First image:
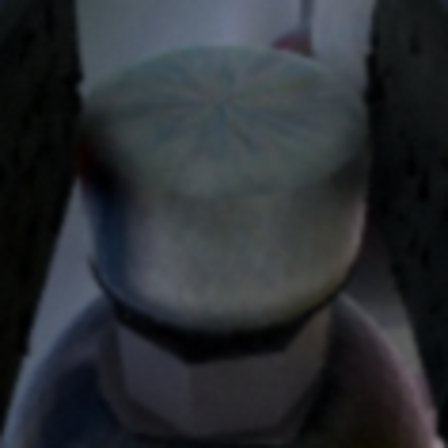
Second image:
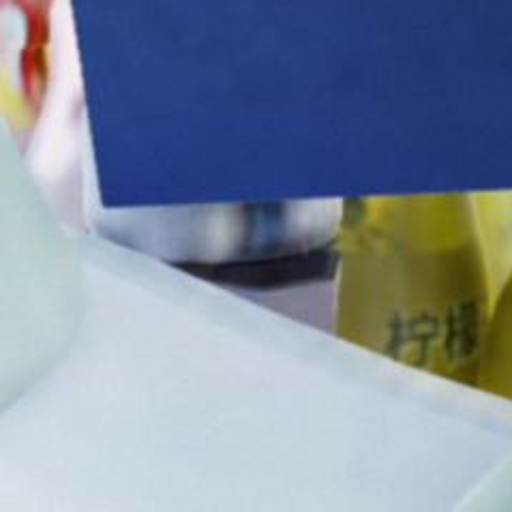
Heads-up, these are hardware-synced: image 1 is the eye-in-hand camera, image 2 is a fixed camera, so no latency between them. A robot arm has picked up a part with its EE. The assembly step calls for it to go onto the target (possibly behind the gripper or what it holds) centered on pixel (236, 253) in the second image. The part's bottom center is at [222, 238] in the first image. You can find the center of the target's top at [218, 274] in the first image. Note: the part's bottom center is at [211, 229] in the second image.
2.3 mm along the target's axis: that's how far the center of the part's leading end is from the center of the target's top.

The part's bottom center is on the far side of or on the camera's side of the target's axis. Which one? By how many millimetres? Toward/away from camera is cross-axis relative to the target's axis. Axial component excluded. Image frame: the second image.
1.6 mm to the far side
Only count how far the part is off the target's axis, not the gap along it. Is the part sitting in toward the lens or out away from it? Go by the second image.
out
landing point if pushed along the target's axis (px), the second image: [210, 246]
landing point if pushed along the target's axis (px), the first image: [222, 252]
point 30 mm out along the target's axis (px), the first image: [213, 53]
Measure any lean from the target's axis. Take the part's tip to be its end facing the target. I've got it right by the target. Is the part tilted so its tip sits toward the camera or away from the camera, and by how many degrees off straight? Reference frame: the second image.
Tip toward the camera, 2°
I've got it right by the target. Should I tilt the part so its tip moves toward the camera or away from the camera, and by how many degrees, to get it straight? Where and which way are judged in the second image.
Tip away from the camera, 2°
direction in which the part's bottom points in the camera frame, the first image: [0.01, 0.83, 0.55]
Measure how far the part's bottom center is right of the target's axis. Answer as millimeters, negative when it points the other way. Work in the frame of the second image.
-3.3
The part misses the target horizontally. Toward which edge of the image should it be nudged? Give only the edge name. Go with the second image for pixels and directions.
right
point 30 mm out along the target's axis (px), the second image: [250, 16]
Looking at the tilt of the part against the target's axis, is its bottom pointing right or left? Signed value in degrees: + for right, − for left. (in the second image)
4
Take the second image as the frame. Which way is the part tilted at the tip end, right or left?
Right
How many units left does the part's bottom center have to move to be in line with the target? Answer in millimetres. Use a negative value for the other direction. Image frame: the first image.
0.5
